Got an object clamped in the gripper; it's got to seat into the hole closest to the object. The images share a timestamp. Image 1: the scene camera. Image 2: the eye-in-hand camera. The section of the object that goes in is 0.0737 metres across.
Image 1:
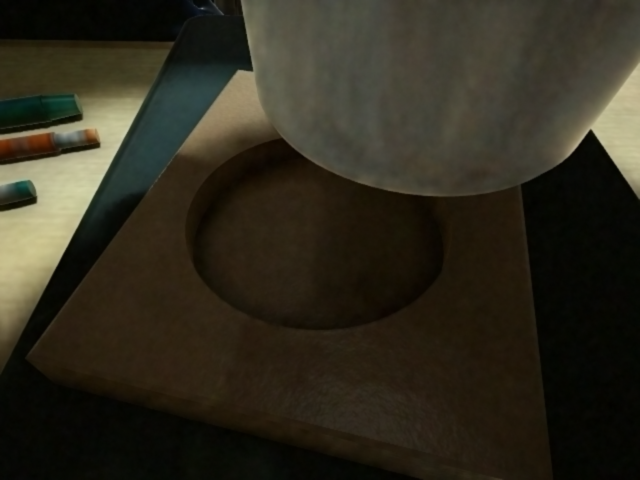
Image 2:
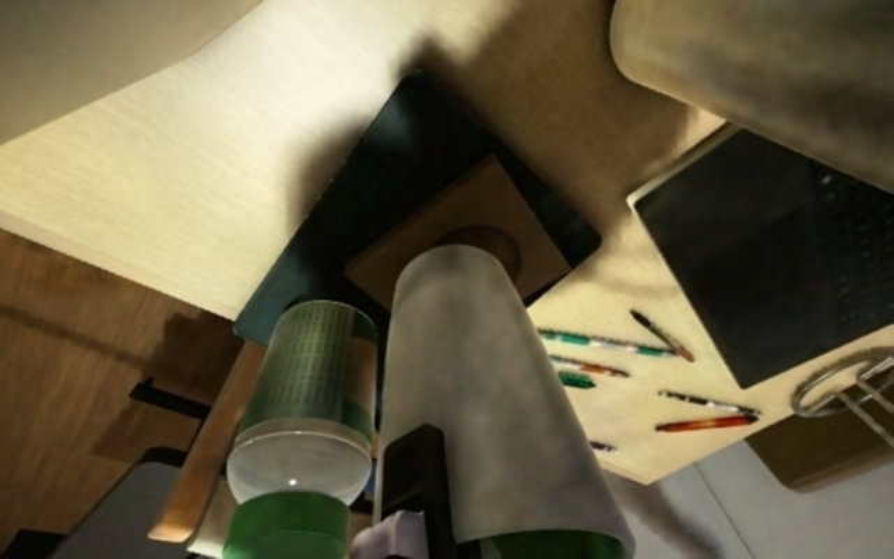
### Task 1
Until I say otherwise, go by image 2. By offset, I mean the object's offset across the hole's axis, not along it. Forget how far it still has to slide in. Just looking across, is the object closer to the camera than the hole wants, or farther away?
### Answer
closer
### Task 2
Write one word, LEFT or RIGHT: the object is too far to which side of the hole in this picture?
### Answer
LEFT
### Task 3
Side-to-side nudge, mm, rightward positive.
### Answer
17.3 mm
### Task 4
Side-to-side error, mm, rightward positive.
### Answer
-17.3 mm
